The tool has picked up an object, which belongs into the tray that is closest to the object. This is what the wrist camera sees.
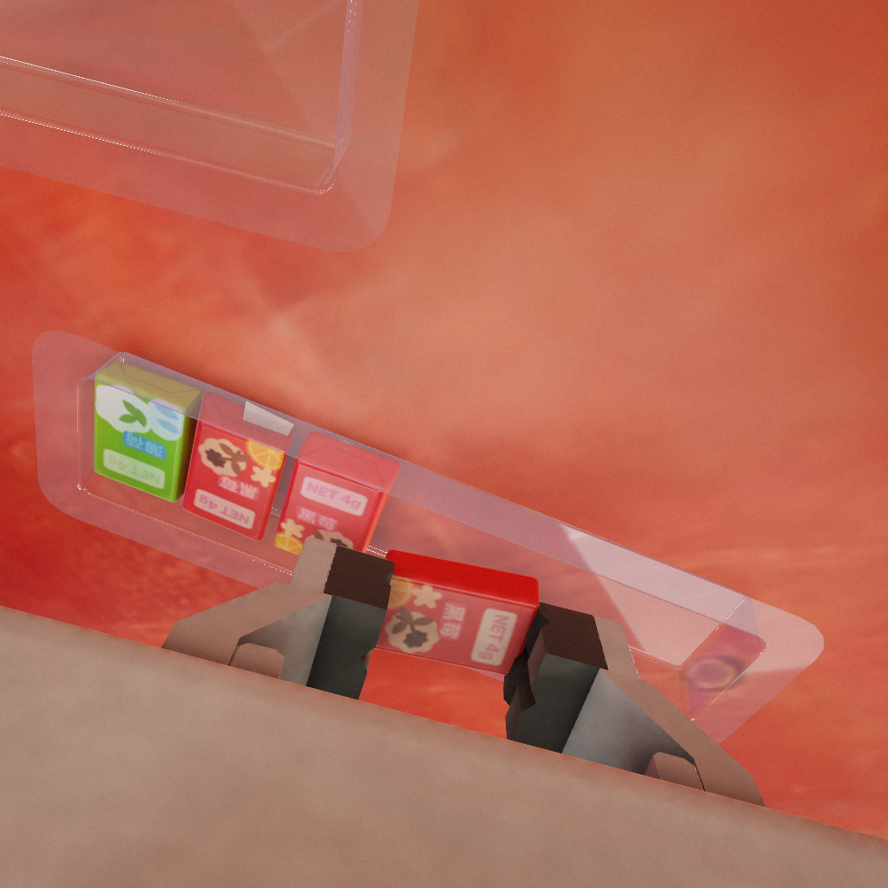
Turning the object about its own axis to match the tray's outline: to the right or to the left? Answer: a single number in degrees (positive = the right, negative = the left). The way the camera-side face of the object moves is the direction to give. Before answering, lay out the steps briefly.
Across its leading end, its midline runs from [379, 583] to [527, 613]
Matched to the tray, that would run from [381, 576] to [524, 620]
So it's rolled about 8° to the left
Answer: 8
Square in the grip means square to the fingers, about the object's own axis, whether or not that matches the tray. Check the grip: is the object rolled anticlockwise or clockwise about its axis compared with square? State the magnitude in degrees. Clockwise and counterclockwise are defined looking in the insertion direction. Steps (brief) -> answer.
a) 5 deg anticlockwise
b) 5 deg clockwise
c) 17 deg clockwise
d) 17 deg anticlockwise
Across its leading end, its midline runs from [379, 583] to [527, 613]
Square in the fingers, that would run from [381, 578] to [525, 618]
So it's rolled about 5° anticlockwise
Answer: a
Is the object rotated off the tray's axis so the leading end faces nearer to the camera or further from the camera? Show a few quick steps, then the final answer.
Leading end at [454, 598]
10 mm back along its center line: [450, 640]
If it were straight, that would be at [440, 646]
The difference has a component of 6.9 px nearer to the camera
At about 3.78 px/mm, that's 6.9 / 3.78 = 1.8 mm
Its tail end leans asin(1.8 / 10) = 10° that way, so its leading end points further from the camera
Answer: further
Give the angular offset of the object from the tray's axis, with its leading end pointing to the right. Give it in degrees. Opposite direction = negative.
-6
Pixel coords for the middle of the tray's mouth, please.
[404, 562]
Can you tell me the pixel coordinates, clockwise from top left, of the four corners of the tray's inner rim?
[78, 375], [769, 642], [685, 723], [78, 491]
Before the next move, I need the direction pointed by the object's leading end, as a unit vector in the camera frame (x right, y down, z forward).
[0.08, -0.51, 0.86]
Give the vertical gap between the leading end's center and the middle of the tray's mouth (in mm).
5.8 mm
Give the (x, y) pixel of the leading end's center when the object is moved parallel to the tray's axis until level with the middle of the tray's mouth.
[460, 573]
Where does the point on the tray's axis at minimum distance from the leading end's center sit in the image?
[395, 587]
